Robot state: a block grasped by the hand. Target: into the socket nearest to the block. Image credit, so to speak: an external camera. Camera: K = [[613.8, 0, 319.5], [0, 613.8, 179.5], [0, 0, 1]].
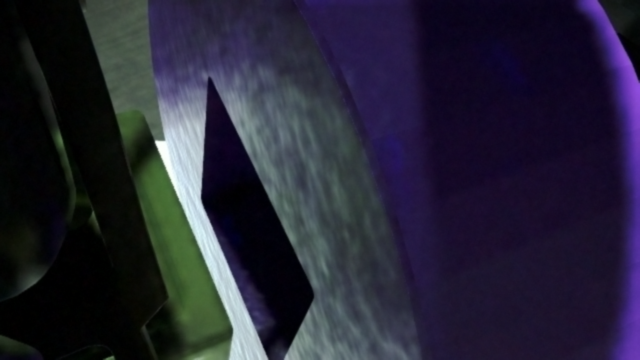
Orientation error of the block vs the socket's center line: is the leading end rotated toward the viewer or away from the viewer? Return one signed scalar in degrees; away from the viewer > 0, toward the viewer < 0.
-0.6
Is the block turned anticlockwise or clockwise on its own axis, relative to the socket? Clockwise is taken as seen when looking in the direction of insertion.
anticlockwise
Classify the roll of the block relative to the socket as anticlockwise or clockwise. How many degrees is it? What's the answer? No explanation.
2.0° anticlockwise
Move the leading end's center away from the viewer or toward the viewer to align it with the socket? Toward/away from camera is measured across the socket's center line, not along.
toward
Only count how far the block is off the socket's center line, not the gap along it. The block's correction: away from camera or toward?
Toward the camera.
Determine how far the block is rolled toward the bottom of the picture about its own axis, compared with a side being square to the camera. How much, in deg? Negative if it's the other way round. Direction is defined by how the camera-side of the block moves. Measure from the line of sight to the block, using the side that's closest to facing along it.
-24.5
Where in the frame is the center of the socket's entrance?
[244, 236]
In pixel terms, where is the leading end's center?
[186, 268]
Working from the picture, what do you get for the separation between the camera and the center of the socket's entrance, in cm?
14.5 cm
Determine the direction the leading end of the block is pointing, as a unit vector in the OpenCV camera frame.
[0.88, -0.28, 0.37]
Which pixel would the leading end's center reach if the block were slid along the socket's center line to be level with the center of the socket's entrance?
[246, 248]
